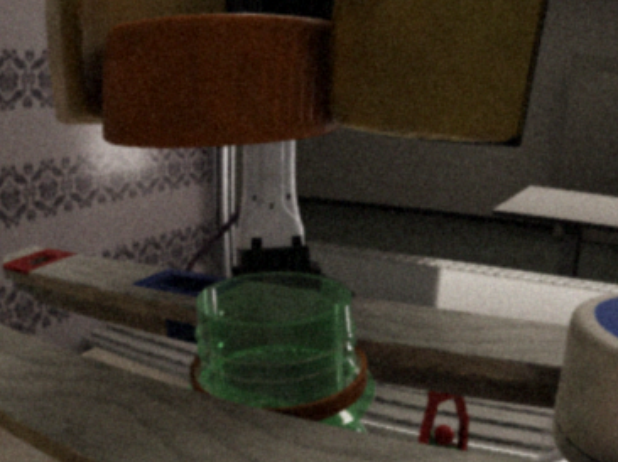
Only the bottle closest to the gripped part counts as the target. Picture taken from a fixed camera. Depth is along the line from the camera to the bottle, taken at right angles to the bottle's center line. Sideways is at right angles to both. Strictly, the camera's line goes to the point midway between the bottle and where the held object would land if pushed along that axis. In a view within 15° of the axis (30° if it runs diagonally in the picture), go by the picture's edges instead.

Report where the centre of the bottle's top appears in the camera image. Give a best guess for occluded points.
[273, 294]

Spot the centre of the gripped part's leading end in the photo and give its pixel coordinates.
[221, 126]

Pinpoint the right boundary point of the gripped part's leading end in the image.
[339, 124]

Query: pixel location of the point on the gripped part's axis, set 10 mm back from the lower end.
[225, 44]

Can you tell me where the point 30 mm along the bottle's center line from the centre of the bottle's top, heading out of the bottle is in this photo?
[275, 95]

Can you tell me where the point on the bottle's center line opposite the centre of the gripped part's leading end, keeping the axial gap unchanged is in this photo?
[273, 124]

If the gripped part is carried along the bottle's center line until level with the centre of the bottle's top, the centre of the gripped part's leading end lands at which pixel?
[228, 325]

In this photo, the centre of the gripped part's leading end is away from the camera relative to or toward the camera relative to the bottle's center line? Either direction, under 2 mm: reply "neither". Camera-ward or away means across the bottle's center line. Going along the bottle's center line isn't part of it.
toward

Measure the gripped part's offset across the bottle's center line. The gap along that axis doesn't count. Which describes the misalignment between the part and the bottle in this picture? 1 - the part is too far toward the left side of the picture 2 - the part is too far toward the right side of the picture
1

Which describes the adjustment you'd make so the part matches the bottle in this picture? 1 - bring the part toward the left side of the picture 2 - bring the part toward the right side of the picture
2

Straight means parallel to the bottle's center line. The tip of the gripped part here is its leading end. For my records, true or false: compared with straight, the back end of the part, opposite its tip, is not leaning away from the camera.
True

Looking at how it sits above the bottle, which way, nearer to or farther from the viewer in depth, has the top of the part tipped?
Toward the viewer
